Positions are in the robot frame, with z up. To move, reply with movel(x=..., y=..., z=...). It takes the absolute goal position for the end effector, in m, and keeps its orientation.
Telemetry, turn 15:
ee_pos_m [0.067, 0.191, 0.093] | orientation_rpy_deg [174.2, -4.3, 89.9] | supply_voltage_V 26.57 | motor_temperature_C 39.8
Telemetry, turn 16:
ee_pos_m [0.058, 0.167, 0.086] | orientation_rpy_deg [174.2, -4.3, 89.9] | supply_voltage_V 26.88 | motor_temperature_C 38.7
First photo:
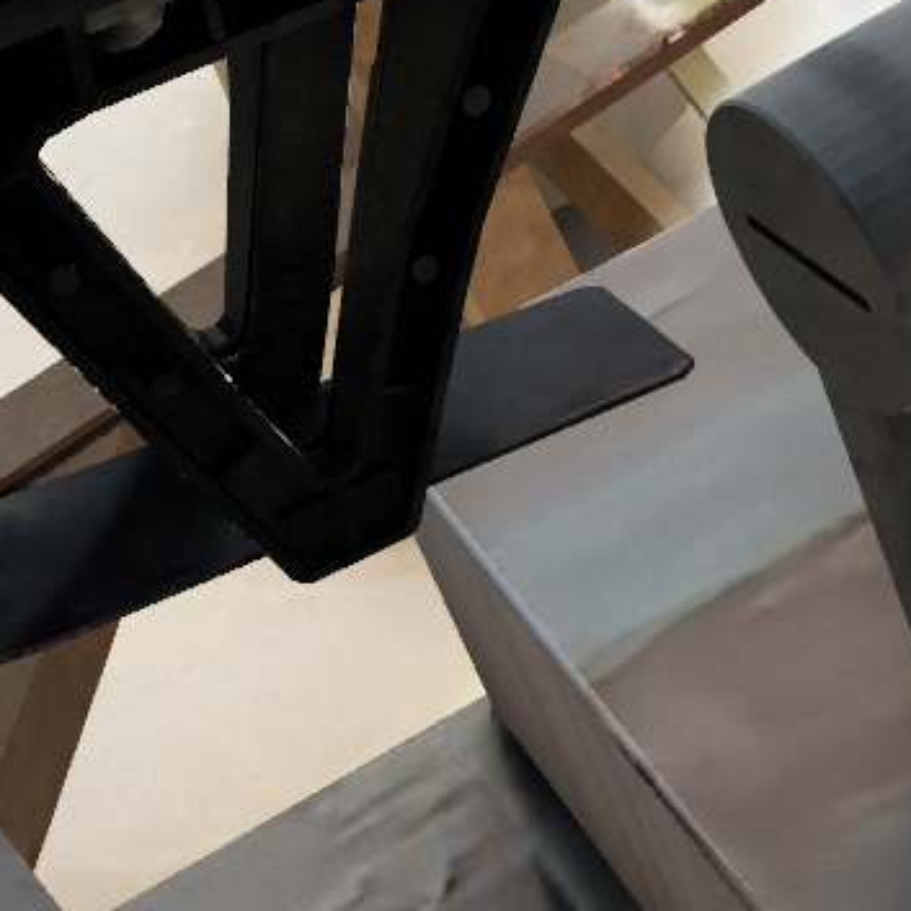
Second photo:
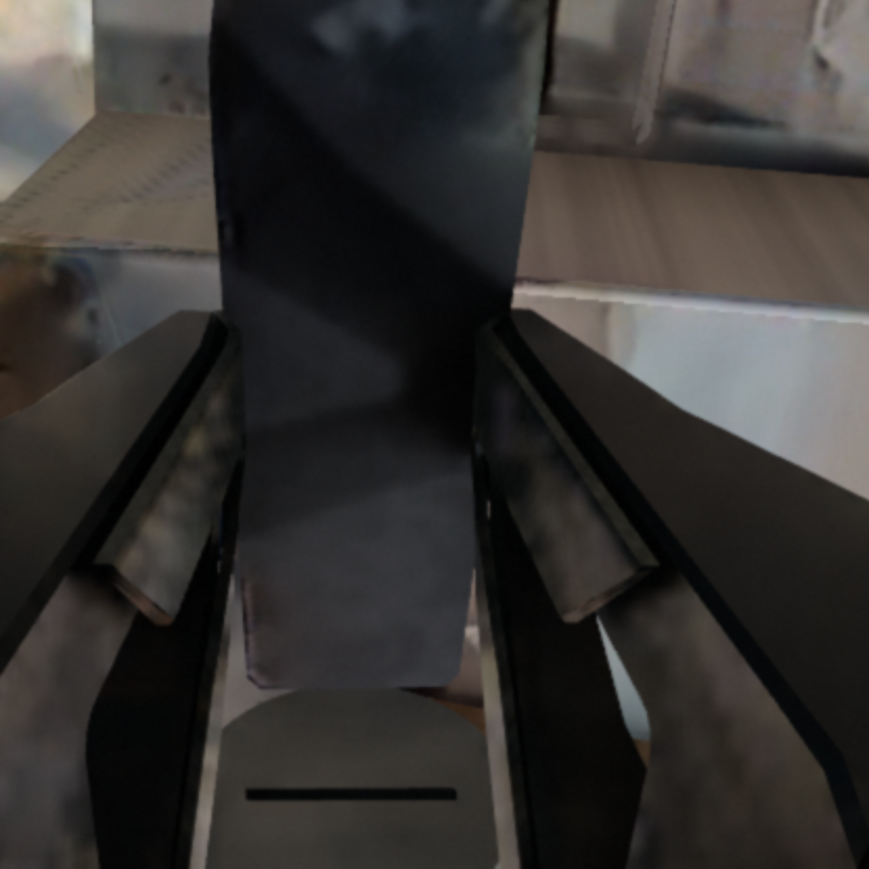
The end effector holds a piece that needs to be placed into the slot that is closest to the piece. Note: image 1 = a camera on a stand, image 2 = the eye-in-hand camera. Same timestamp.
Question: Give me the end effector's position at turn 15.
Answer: [0.067, 0.191, 0.093]

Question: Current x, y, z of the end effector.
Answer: [0.058, 0.167, 0.086]
